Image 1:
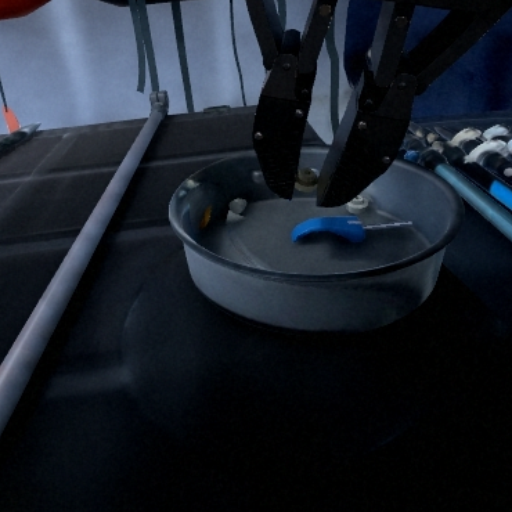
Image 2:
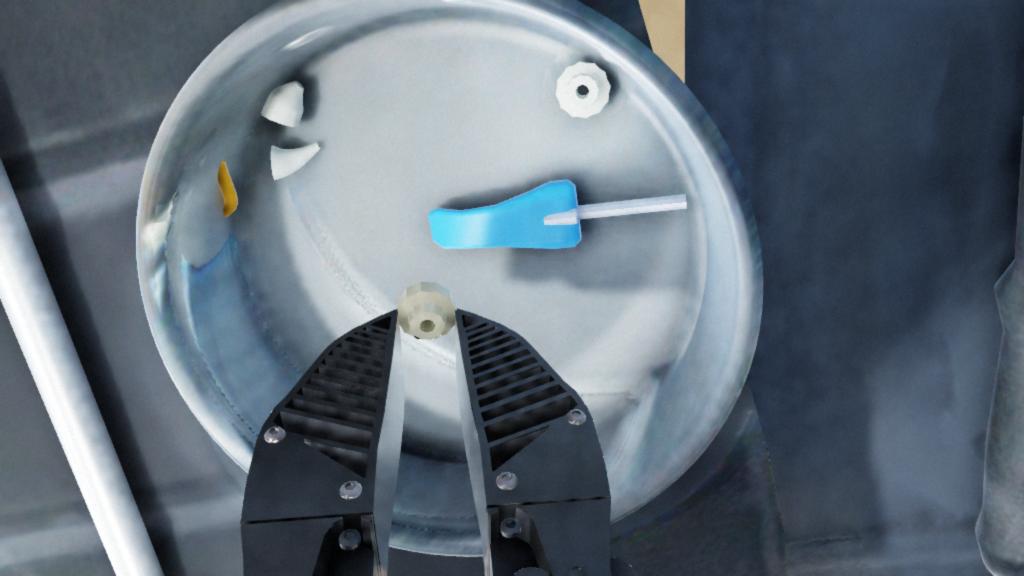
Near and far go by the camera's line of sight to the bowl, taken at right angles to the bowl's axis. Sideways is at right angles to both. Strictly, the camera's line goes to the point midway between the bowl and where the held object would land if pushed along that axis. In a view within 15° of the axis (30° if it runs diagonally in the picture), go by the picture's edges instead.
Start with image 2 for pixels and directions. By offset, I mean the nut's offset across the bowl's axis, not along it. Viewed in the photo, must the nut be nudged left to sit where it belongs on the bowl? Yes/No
No
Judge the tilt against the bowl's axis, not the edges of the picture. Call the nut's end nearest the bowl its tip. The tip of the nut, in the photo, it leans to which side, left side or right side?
left
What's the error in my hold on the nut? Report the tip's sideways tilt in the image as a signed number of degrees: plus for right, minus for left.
-18.3°
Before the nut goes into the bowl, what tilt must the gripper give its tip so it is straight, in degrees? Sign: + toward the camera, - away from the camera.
-6.3°
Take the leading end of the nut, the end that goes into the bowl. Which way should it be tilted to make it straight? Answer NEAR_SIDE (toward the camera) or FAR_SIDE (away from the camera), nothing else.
FAR_SIDE
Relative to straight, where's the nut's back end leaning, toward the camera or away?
It's leaning away from the camera.
